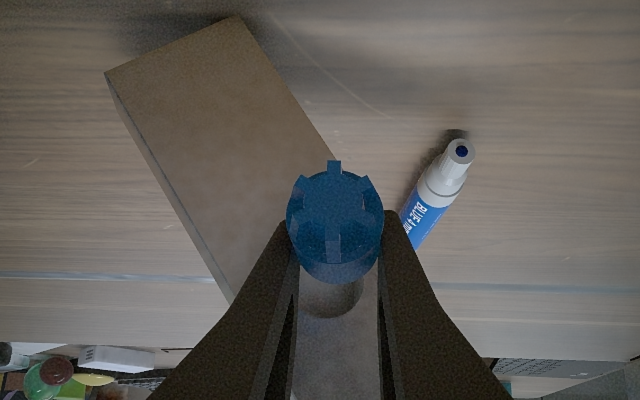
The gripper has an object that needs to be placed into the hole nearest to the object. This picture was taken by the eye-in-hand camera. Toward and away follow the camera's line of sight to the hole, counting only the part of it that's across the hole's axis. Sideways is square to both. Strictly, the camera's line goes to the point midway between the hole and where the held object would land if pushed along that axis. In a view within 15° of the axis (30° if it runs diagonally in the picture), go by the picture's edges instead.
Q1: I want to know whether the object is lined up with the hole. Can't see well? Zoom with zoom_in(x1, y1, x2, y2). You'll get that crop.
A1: zoom_in(240, 170, 450, 380)
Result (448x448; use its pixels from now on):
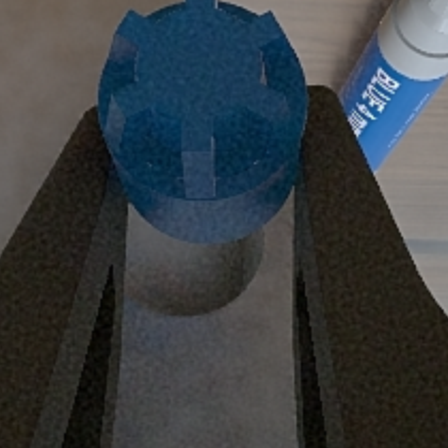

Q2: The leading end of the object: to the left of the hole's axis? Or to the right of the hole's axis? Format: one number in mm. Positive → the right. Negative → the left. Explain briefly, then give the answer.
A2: Leading end at [207, 156], hole at [181, 233]
Gap along the axis ≈ 27.6 mm
Pushed straight in, it lands at [179, 231]
Its miss has a component of 2.7 px to the left
Scale that way ≈ 8.62 px/mm
Offset = 2.7 / 8.62 = 0.3 mm
Answer: -0.3

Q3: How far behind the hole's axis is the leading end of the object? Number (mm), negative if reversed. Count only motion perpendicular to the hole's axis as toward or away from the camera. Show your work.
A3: Leading end at [207, 156], hole at [181, 233]
Gap along the axis ≈ 27.6 mm
Pushed straight in, it lands at [179, 231]
Its miss has a component of 0.9 px away from the viewer
Scale that way ≈ 8.3 px/mm
Offset = 0.9 / 8.3 = 0.1 mm
Answer: +0.1

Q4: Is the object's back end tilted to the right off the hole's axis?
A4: no

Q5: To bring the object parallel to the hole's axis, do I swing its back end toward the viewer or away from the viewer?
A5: away

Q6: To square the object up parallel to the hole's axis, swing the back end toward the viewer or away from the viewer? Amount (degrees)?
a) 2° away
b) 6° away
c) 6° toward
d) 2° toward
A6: b

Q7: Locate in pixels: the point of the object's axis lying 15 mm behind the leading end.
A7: [203, 112]

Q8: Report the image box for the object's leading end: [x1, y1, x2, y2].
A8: [118, 70, 298, 245]

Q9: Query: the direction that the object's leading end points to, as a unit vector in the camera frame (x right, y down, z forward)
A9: [0.05, 0.32, 0.95]

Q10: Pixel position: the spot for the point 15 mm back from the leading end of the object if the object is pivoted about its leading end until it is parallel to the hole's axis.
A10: [228, 103]
